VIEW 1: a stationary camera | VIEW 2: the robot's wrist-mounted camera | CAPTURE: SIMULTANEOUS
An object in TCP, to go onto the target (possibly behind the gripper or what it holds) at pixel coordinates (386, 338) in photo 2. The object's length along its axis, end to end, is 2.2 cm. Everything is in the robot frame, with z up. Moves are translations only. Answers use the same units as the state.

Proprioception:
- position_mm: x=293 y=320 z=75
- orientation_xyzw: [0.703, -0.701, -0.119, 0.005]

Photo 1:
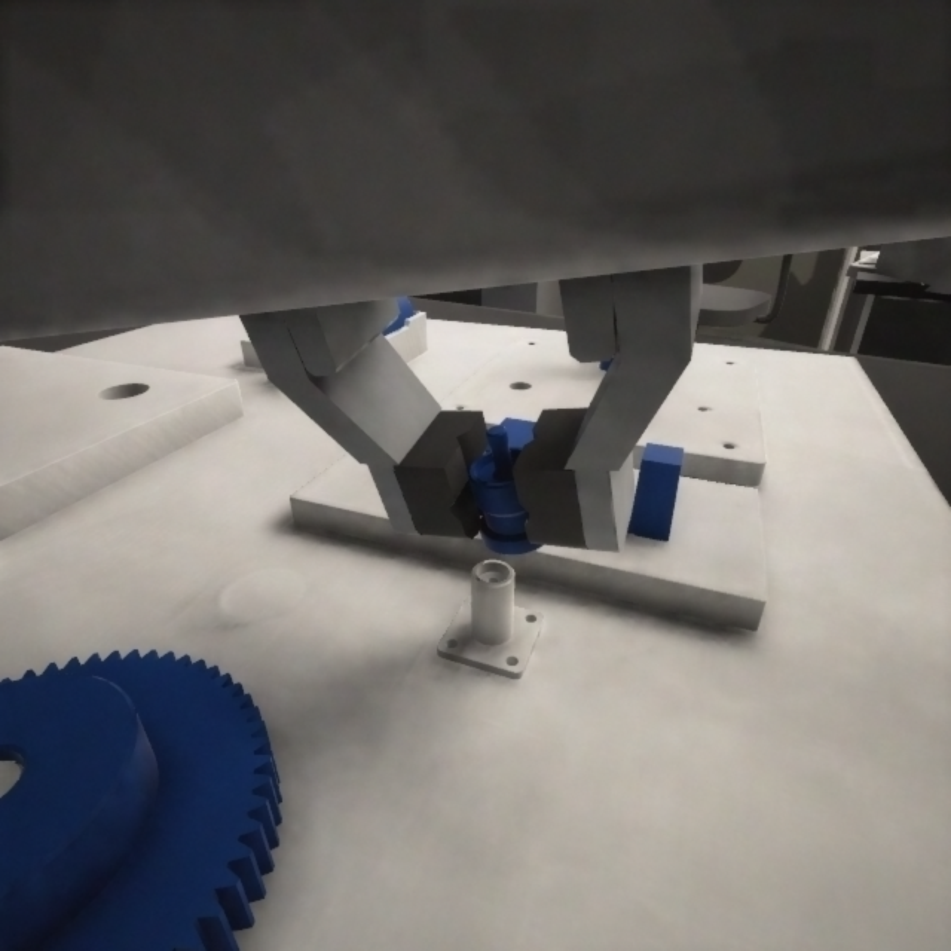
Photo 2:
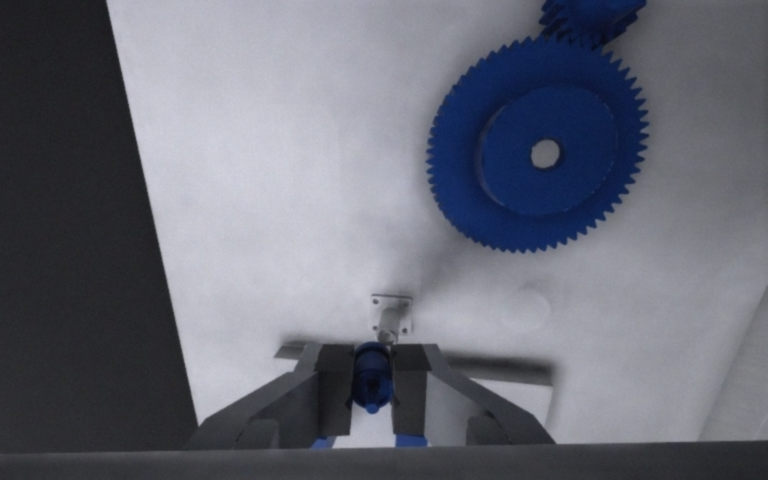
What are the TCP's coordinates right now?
x=293 y=320 z=75

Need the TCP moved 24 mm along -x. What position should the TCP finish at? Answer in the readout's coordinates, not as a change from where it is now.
x=269 y=320 z=75
